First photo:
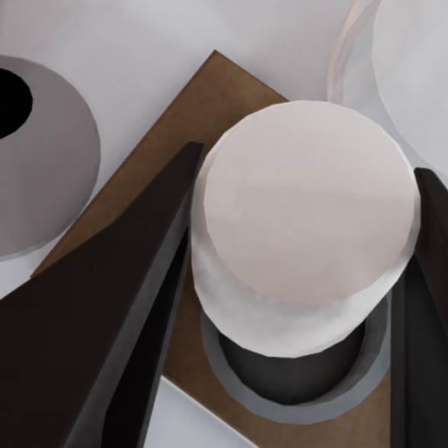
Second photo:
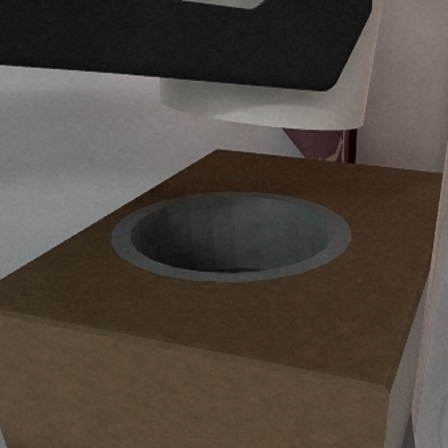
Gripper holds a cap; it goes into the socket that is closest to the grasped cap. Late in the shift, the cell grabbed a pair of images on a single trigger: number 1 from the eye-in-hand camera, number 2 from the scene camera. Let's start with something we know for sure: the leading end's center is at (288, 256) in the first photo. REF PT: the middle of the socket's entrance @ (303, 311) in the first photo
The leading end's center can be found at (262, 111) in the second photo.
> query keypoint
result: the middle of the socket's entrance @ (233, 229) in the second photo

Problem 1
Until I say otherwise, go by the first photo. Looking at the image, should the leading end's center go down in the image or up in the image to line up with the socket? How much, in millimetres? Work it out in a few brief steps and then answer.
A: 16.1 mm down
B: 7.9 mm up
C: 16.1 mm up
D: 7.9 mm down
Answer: Leading end at (288, 256), socket at (303, 311)
Gap along the axis ≈ 20.3 mm
Pushed straight in, it lands at (272, 272)
Its miss has a component of 37.7 px up in the image
Scale that way ≈ 4.76 px/mm
Offset = 37.7 / 4.76 = 7.9 mm
Final answer: D
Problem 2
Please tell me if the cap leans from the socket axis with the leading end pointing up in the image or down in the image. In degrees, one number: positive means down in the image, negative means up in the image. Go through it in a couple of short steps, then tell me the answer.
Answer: Leading end at (288, 256)
20 mm back along its center line: (301, 219)
If it were straight, that would be at (309, 234)
The difference has a component of 15.3 px up in the image
At about 6.02 px/mm, that's 15.3 / 6.02 = 2.5 mm
Its rear end leans asin(2.5 / 20) = 7° that way, so its leading end points down in the image
Final answer: 7
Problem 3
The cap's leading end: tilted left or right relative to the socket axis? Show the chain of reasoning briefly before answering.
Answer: Leading end at (288, 256)
20 mm back along its center line: (301, 219)
If it were straight, that would be at (309, 234)
The difference has a component of 7.6 px left
At about 6.03 px/mm, that's 7.6 / 6.03 = 1.3 mm
Its rear end leans asin(1.3 / 20) = 4° that way, so its leading end points right
Final answer: Right
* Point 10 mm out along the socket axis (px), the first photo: (312, 305)
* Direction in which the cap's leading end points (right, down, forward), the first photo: [-0.06, 0.44, 0.90]
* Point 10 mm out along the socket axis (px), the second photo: (230, 179)
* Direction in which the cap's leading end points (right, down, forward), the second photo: [-0.12, 0.89, 0.43]
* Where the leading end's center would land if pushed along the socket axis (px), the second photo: (265, 213)
